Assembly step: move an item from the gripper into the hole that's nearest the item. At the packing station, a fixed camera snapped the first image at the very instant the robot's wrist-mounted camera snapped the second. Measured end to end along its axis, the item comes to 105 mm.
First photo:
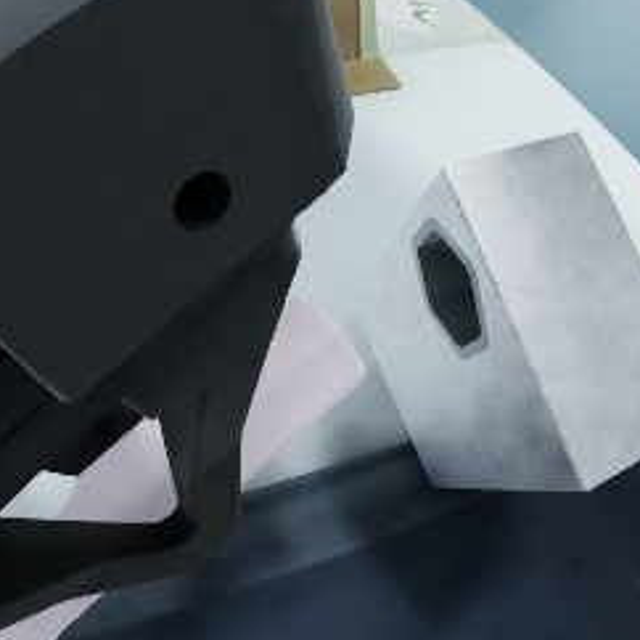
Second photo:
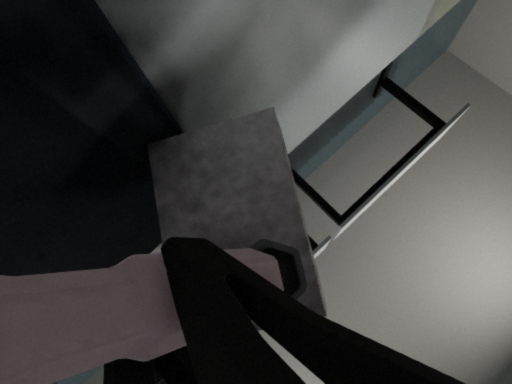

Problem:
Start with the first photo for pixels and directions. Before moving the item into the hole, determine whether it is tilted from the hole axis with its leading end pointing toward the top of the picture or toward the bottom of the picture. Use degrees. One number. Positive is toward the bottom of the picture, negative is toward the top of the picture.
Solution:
-18

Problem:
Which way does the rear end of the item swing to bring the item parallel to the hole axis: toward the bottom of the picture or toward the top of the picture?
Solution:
up

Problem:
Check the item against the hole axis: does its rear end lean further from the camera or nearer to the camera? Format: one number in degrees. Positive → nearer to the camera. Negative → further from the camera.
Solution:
3
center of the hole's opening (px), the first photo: [447, 290]
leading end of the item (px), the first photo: [331, 337]
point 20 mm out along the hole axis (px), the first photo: [359, 323]
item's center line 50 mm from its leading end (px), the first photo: [132, 507]
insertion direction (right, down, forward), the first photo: [0.86, -0.34, 0.38]
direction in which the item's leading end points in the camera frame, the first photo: [0.69, -0.61, 0.39]
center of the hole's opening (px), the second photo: [269, 276]
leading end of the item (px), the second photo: [256, 280]
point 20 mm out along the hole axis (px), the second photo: [261, 277]
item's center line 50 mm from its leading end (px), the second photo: [150, 303]
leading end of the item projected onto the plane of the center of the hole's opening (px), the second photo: [268, 277]
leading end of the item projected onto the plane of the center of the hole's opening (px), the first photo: [449, 292]

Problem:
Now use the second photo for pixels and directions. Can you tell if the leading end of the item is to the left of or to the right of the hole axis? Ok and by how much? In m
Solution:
left, 0.0004 m

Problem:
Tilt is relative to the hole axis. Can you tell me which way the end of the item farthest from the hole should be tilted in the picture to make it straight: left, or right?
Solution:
Right

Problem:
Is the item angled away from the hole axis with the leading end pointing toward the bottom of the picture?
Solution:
no

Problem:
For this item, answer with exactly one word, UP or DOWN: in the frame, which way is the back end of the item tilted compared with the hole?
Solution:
DOWN

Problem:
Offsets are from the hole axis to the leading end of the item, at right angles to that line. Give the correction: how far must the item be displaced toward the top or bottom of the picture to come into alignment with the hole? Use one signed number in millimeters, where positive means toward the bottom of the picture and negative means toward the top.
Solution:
-0.6 mm

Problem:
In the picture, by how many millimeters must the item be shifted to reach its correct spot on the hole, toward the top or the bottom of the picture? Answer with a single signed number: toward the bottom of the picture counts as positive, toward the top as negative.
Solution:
-0.6 mm
